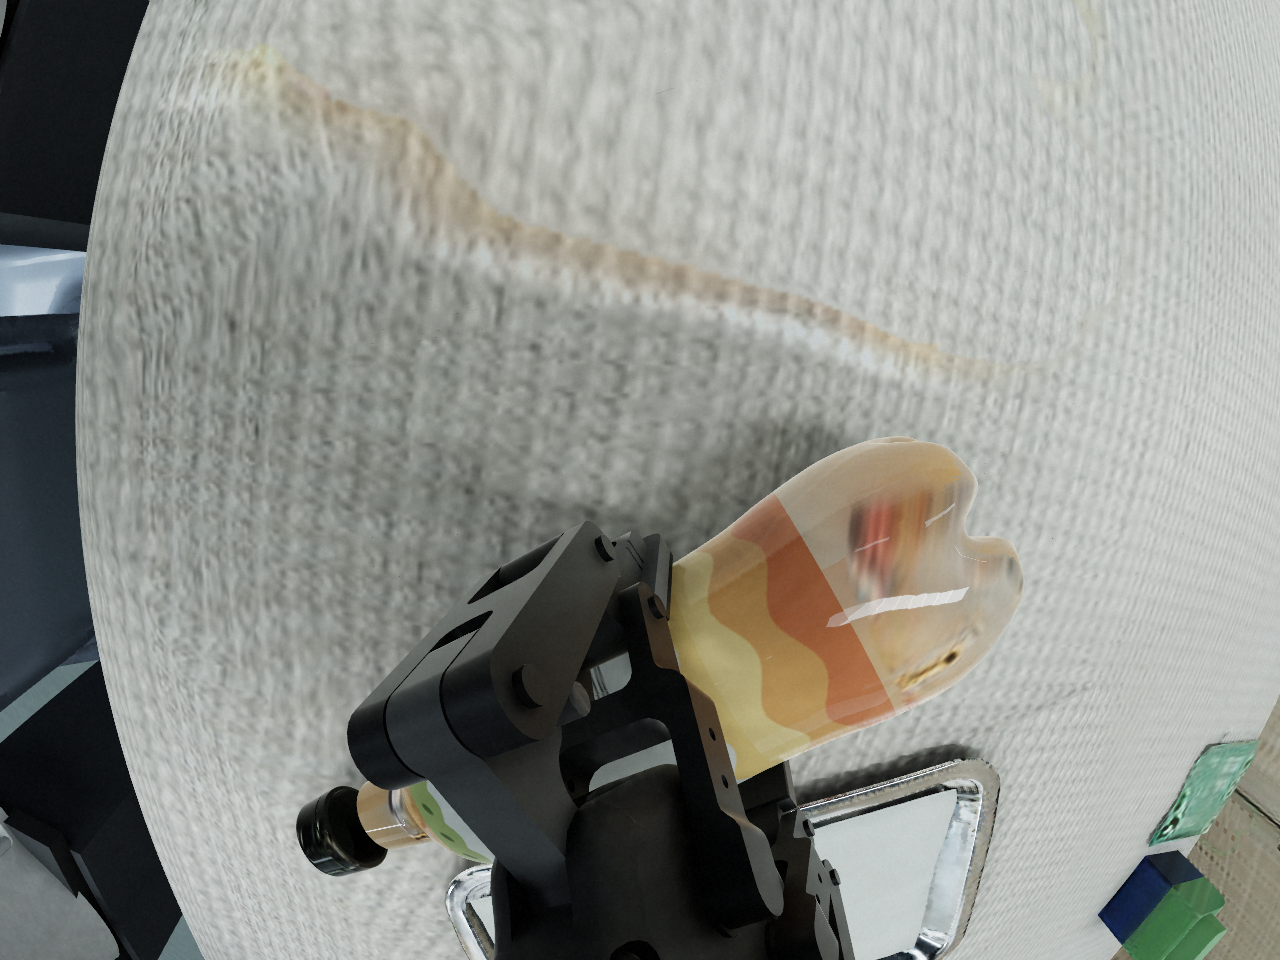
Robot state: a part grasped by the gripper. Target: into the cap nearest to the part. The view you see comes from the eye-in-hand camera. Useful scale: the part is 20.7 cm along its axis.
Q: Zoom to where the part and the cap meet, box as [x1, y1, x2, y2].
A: [280, 740, 460, 920]
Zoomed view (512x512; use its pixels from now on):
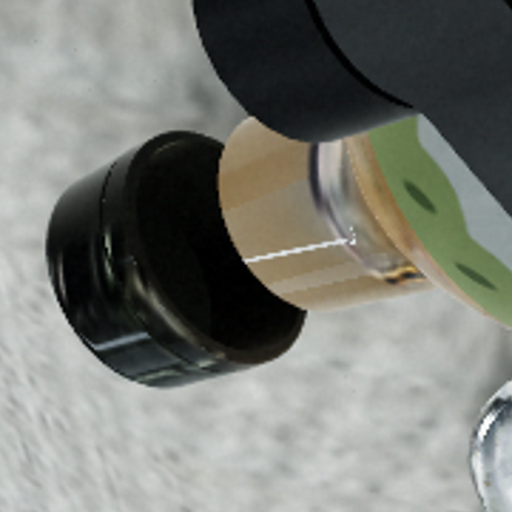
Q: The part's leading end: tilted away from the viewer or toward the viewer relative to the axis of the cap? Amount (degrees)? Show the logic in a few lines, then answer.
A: If it were straight, the part would be seen about 52° from end-on
It's seen about 46° from end-on
Its tail end leans 52 - 46 = 6° toward the viewer, so its leading end points away from the viewer
So: 6 deg away
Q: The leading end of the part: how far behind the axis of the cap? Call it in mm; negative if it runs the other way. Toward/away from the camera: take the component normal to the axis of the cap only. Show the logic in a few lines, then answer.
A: Leading end at [299, 211], cap at [221, 244]
Gap along the axis ≈ 12.6 mm
Pushed straight in, it lands at [230, 241]
Its miss has a component of 9.5 px away from the viewer
Scale that way ≈ 4.92 px/mm
Offset = 9.5 / 4.92 = 1.9 mm
So: +1.9
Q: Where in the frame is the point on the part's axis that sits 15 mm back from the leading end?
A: [382, 180]
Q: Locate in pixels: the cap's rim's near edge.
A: [153, 273]
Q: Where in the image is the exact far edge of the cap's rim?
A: [284, 217]
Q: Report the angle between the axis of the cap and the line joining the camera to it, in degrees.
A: 49
